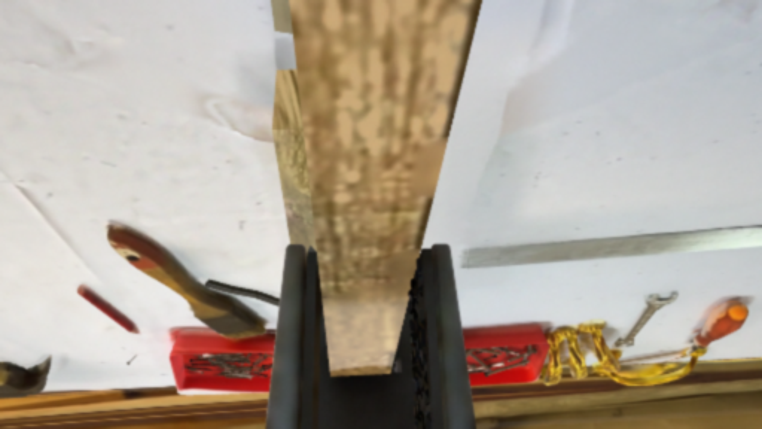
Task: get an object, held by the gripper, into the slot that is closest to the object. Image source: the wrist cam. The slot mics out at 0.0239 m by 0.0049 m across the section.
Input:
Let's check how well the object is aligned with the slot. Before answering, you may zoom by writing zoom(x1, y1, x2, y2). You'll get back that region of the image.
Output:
zoom(290, 220, 450, 380)
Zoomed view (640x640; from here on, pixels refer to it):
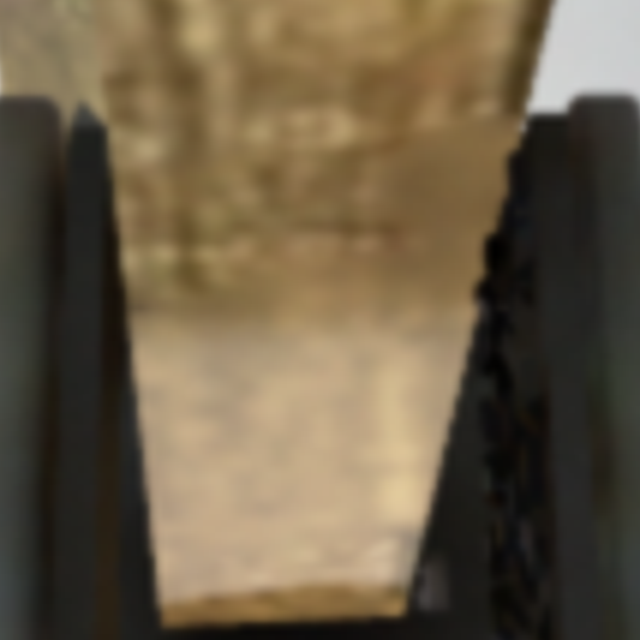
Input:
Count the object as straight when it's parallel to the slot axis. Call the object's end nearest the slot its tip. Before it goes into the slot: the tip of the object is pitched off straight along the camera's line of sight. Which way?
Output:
Away from the lens
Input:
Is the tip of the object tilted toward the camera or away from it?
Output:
away
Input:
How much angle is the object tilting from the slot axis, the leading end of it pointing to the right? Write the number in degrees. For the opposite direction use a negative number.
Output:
0
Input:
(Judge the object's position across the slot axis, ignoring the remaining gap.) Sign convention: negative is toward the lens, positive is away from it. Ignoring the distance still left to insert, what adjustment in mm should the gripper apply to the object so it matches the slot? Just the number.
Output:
3
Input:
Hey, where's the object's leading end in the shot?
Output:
[282, 604]
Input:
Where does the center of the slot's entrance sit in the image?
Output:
[302, 585]
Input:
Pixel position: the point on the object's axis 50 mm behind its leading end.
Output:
[294, 428]
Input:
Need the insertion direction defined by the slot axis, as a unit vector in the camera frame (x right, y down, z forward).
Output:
[-0.04, 0.54, 0.84]
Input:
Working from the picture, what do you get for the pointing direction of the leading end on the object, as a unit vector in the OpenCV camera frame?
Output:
[-0.05, 0.49, 0.87]
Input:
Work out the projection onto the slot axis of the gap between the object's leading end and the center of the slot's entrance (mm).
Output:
2 mm
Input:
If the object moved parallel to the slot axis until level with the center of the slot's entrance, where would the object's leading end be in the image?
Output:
[281, 611]
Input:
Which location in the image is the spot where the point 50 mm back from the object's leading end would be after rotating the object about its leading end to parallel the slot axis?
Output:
[291, 390]
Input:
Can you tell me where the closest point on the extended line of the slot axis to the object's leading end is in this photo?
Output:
[302, 577]
